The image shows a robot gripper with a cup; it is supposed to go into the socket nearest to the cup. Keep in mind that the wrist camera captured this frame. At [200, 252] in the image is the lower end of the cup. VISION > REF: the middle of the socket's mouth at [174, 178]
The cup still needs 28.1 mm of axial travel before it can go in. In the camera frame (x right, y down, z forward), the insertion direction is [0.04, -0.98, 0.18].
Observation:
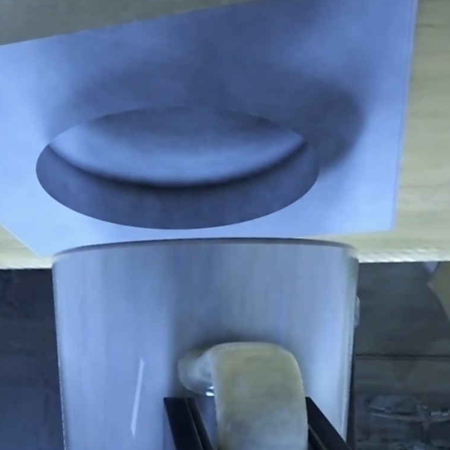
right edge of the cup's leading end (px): [357, 248]
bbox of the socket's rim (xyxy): [36, 106, 319, 229]
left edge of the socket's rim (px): [37, 180]
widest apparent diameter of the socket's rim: 283 px
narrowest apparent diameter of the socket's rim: 123 px
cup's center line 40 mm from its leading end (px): [201, 394]
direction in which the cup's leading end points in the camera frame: [-0.01, -1.00, -0.07]
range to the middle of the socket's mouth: 24.3 cm
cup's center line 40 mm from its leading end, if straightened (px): [198, 393]
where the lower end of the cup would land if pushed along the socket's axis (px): [202, 158]
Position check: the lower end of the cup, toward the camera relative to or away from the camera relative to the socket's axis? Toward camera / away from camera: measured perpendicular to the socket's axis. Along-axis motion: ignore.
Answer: toward
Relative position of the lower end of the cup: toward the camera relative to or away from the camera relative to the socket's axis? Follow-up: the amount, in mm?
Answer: toward, 14 mm
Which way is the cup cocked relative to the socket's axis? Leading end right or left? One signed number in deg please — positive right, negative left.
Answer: -1.4
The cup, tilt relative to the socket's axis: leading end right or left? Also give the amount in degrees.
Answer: left, 1.4°
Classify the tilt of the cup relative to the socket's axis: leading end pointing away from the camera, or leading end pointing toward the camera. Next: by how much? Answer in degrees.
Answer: toward, 14.3°
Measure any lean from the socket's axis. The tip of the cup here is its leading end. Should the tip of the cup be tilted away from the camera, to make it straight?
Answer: Yes
